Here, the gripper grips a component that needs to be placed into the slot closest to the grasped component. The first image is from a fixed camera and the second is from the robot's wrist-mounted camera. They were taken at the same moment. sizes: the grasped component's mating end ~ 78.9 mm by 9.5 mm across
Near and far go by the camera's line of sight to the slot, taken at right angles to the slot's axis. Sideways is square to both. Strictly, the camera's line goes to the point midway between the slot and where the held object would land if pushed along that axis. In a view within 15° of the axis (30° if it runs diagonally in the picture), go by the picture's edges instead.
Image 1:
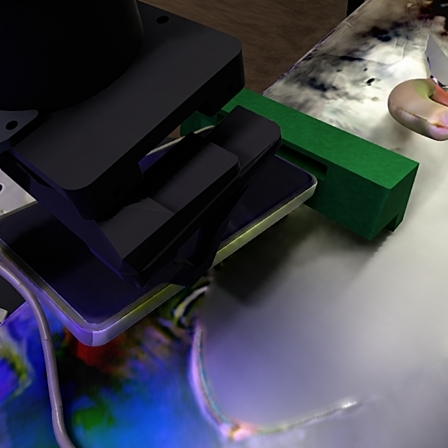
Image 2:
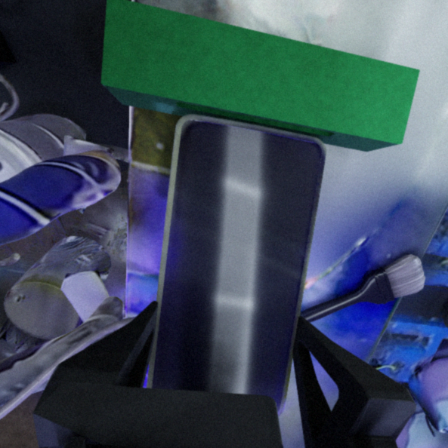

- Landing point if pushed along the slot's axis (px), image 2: [255, 122]
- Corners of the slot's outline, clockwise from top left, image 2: [174, 101], [335, 133], [328, 136], [176, 106]
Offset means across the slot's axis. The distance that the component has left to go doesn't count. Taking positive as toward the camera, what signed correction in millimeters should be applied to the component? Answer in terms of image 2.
+6 mm
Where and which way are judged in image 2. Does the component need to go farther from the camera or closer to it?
Closer to the camera, by 6 mm.
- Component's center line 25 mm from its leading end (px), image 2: [248, 175]
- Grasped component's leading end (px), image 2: [255, 126]
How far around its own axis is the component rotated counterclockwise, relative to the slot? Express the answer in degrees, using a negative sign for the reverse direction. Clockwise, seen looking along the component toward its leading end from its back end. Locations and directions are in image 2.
-1.3
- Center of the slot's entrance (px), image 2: [256, 120]
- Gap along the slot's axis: 2 mm
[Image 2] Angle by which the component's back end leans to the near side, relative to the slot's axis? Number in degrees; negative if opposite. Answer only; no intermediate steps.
3.6
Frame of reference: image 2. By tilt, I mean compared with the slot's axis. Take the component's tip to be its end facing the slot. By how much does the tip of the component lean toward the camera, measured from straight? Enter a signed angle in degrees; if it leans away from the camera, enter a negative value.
-3.6°
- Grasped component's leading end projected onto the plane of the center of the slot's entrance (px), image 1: [266, 153]
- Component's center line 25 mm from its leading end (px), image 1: [238, 168]
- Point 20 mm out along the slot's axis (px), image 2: [250, 161]
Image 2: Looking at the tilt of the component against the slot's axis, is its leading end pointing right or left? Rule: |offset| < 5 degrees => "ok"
ok
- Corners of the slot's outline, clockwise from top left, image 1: [217, 112], [328, 166], [324, 181], [215, 126]
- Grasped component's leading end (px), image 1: [264, 154]
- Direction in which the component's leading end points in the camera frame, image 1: [0.71, -0.35, 0.61]
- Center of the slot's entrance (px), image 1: [267, 144]
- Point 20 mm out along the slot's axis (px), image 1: [246, 156]
